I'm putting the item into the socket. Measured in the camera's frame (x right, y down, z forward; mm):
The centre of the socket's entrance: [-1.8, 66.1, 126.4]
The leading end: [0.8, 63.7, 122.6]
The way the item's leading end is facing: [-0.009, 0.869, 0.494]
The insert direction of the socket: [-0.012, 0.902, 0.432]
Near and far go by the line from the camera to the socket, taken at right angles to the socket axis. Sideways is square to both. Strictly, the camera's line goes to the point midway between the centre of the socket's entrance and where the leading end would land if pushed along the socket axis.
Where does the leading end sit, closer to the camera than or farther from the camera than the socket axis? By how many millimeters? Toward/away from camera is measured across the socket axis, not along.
2 mm closer
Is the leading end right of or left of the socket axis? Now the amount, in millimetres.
3 mm right
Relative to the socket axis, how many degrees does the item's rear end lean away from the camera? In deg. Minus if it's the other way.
-4
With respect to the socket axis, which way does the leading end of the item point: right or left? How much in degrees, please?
0 degrees
